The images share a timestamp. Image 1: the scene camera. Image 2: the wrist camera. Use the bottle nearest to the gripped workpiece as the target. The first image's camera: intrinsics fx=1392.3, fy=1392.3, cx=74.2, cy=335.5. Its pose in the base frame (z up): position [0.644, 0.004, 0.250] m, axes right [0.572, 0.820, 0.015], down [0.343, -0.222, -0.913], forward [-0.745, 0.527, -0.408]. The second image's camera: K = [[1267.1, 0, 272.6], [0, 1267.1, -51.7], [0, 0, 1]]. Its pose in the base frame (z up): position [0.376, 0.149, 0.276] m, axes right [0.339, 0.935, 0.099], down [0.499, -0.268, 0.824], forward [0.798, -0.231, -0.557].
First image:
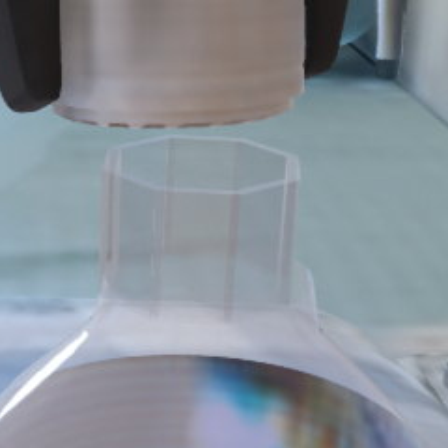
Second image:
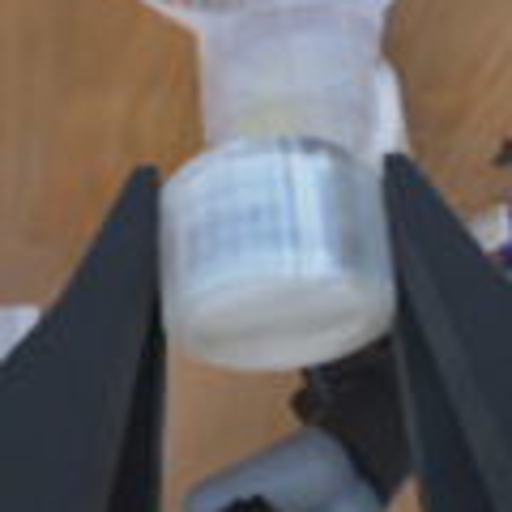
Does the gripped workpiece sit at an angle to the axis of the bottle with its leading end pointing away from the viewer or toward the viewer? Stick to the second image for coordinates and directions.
Away

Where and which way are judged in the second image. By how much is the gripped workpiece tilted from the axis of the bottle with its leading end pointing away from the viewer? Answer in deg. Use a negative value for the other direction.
7

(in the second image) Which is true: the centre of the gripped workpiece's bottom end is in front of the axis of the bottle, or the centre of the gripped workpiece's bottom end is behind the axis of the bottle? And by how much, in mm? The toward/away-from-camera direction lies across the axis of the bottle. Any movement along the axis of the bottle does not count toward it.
Behind, 1 mm

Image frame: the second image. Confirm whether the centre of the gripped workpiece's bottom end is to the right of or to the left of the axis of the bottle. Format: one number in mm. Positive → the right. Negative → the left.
-4

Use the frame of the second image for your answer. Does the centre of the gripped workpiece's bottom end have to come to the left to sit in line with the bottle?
No

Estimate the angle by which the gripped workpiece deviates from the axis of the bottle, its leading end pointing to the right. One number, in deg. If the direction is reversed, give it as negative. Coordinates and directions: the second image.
0
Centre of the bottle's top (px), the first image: (201, 162)
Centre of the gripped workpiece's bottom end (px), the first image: (172, 111)
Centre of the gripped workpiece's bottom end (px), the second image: (268, 188)
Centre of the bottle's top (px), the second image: (294, 137)
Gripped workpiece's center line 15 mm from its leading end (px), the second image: (278, 294)
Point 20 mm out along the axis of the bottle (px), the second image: (312, 282)
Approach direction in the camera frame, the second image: [-0.10, -0.82, 0.56]
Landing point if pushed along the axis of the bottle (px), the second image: (263, 142)
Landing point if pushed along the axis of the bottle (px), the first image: (169, 167)
